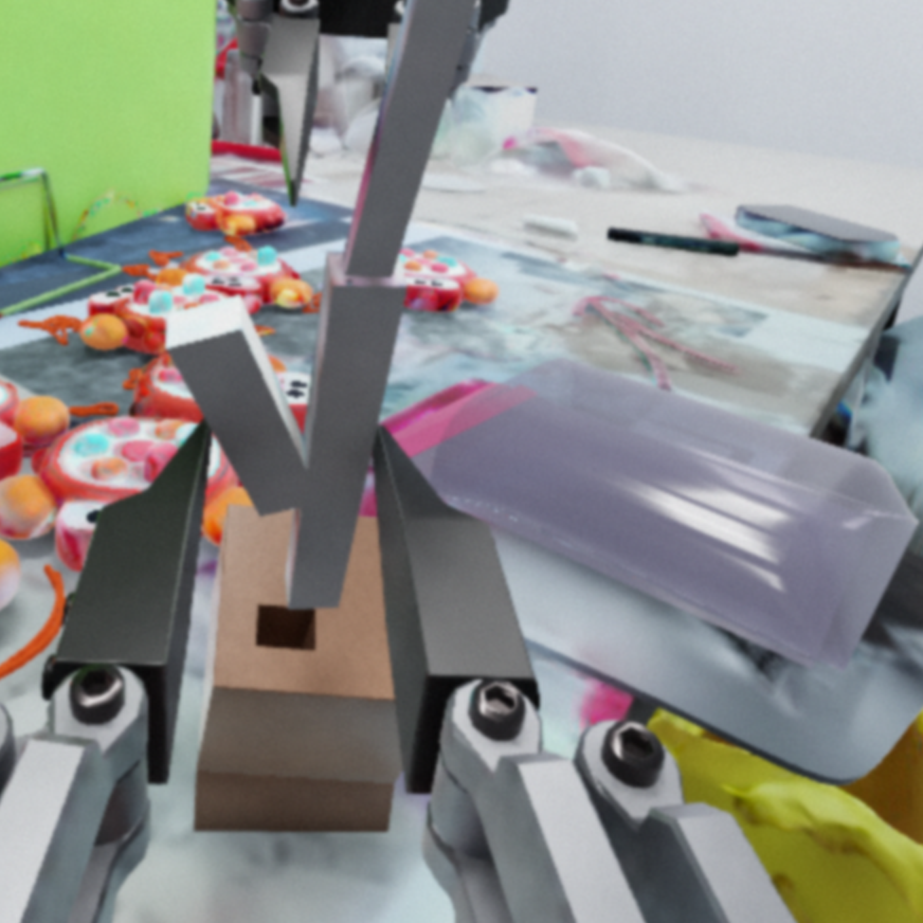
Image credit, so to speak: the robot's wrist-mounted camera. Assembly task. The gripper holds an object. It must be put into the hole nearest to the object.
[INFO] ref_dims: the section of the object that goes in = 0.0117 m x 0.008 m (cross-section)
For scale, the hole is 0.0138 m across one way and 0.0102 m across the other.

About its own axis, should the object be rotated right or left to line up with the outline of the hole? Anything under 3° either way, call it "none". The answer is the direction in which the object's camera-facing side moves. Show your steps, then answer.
Across its leading end, its midline runs from [286, 592] to [336, 591]
Matched to the hole, that would run from [286, 590] to [336, 593]
So it's rolled about 5° right
Final answer: left
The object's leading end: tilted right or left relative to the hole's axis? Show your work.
Leading end at [311, 591]
50 mm back along its center line: [341, 447]
If it were straight, that would be at [356, 451]
The difference has a component of 15.3 px left
At about 5.59 px/mm, that's 15.3 / 5.59 = 2.7 mm
Its back end leans asin(2.7 / 50) = 3° that way, so its leading end points right
Final answer: right
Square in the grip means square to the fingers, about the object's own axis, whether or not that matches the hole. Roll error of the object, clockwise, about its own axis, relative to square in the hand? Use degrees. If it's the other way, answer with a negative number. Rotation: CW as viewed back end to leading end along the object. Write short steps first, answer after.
Across its leading end, its midline runs from [286, 592] to [336, 591]
Square in the fingers, that would run from [286, 590] to [336, 593]
So it's rolled about 5° counterclockwise
Final answer: -5
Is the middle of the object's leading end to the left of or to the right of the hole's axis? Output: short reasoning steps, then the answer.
Leading end at [311, 591], hole at [286, 627]
Gap along the axis ≈ 18.4 mm
Pushed straight in, it lands at [298, 631]
Its miss has a component of 13.2 px right
Scale that way ≈ 4.32 px/mm
Offset = 13.2 / 4.32 = 3.1 mm
Final answer: right
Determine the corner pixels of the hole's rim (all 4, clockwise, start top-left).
[257, 604], [315, 608], [315, 650], [255, 646]
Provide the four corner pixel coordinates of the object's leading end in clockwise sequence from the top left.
[285, 575], [334, 574], [338, 608], [287, 609]
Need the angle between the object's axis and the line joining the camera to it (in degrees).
30
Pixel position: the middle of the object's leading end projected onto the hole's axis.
[298, 586]
